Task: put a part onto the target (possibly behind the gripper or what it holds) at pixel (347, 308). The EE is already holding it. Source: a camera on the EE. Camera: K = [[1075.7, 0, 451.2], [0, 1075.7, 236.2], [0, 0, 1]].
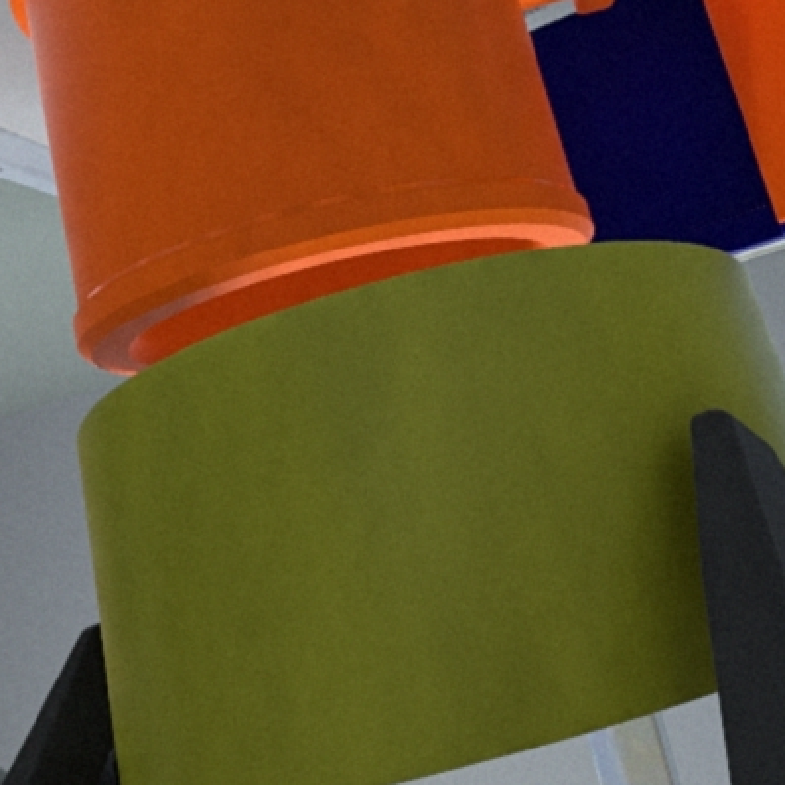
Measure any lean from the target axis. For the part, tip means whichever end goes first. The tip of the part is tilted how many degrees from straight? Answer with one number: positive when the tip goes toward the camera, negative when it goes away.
-6.2°
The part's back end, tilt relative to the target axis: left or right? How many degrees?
0.4 degrees left
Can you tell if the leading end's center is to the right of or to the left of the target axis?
right
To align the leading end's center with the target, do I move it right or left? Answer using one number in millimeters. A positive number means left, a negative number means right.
8.3
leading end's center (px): (423,374)
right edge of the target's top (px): (591,248)
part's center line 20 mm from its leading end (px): (457,514)
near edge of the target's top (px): (324,250)
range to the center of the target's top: 15.7 cm
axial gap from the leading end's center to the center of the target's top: 12.0 mm
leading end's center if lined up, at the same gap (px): (366,389)
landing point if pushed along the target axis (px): (403,294)
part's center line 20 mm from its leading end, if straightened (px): (458,514)
